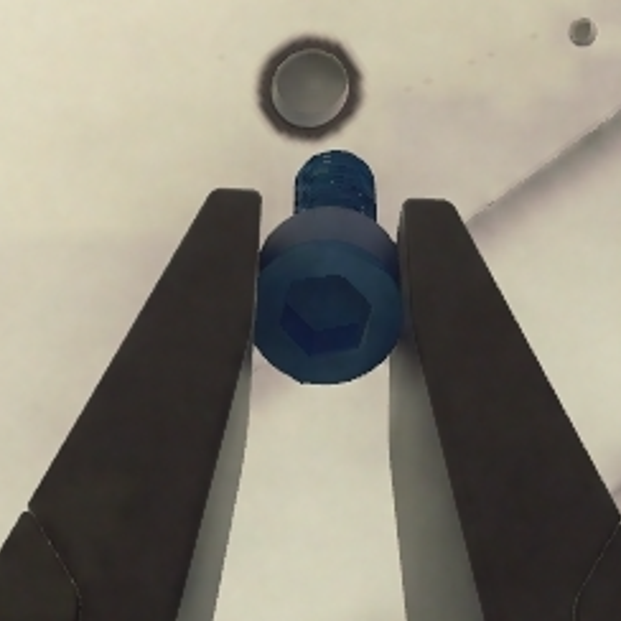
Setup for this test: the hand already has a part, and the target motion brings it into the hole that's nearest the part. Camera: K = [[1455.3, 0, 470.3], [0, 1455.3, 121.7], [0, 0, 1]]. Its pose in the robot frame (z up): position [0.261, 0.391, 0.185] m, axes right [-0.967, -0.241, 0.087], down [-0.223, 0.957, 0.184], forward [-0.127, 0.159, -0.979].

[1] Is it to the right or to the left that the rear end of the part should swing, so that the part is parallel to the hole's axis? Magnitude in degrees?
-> Right, 1°

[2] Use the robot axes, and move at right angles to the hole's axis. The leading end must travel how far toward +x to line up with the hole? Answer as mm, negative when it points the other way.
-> 4.0

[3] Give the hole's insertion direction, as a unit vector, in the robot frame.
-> [0.00, 0.00, -1.00]

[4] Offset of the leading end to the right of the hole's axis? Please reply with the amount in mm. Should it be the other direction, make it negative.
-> 3.0

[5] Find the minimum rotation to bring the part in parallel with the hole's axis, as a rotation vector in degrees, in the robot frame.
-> [8, 1, 0]

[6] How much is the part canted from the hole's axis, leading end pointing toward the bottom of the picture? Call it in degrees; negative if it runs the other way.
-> -8

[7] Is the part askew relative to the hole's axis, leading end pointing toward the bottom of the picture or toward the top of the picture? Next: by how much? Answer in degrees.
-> Up, 8°

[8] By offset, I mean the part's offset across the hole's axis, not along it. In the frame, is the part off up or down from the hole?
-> down

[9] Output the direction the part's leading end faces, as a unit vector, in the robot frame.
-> [0.01, -0.14, -0.99]

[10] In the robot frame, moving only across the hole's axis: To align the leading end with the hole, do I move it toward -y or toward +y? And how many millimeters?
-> -y, 3.6 mm

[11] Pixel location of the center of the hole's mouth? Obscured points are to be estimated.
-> (310, 89)

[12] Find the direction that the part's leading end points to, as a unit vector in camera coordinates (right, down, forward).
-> [-0.07, -0.32, 0.94]

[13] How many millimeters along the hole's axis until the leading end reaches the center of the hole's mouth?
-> Hard to tell when looking along the axis: roughly 27 to 45 mm. A look from the side would settle it.

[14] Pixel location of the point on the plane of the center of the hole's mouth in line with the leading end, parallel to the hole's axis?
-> (336, 126)

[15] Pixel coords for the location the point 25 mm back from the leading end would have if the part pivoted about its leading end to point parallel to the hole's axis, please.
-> (333, 257)
